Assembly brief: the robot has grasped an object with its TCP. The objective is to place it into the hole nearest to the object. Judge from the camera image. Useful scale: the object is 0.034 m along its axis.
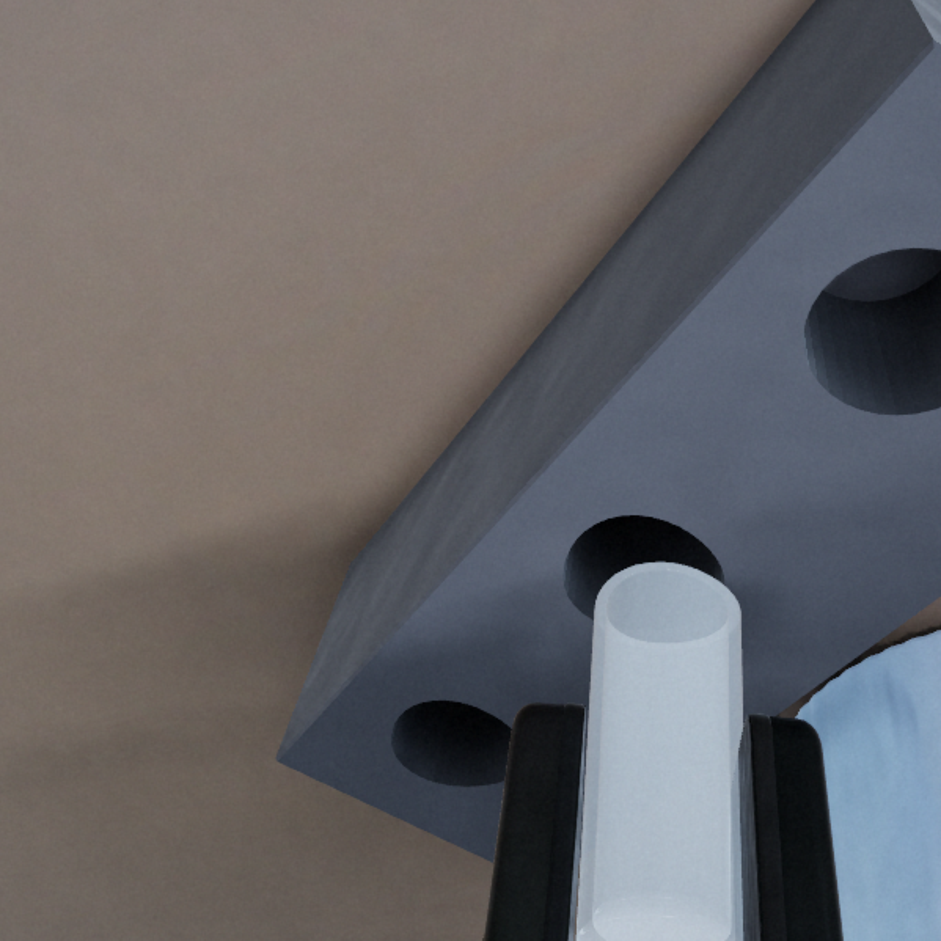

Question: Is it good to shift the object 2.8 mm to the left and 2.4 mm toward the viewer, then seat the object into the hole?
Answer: No. Tilt the object's back end 7° toward the viewer, pivoting on its leading end. Then make that move, and guide it straight in.
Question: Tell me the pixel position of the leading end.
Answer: (665, 608)
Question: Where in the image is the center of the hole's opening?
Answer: (641, 577)
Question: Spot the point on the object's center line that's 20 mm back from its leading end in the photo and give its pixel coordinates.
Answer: (662, 786)
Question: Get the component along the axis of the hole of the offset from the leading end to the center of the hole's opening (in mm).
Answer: 2.0
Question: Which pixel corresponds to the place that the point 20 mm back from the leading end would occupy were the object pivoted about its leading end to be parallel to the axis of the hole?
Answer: (658, 772)
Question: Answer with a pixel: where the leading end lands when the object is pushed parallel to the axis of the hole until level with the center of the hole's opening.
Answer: (666, 594)
